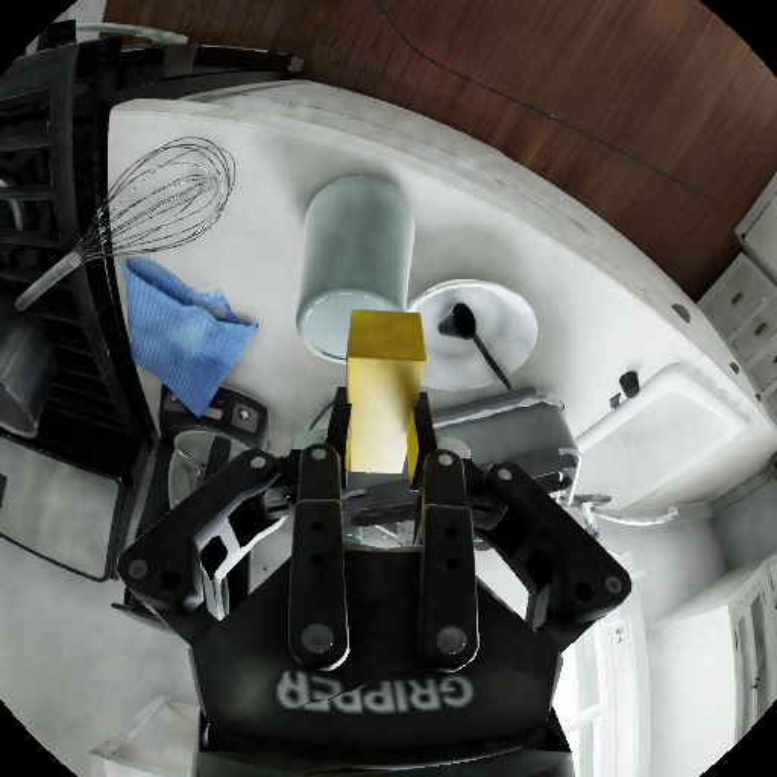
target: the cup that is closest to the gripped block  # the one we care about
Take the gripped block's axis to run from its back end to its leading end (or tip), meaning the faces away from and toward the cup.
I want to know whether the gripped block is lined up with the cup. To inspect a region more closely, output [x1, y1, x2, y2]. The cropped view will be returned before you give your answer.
[240, 210, 490, 460]
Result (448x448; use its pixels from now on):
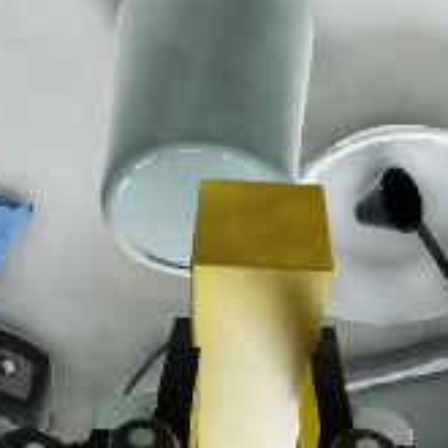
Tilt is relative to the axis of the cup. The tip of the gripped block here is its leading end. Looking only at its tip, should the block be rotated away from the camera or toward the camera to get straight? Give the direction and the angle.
Toward the camera, 3°
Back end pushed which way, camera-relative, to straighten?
Away from the camera.
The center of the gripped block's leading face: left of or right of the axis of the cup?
right
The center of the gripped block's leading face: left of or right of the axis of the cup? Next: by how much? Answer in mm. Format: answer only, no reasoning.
right, 16 mm
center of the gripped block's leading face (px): (251,307)
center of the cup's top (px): (196,213)
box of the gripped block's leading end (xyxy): [200, 176, 324, 396]
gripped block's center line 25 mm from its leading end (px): (251,385)
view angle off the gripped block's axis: 48°
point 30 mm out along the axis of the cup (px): (189,290)
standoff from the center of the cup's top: 32 mm
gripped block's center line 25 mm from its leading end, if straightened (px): (252,388)
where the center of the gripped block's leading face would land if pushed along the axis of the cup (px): (251,223)
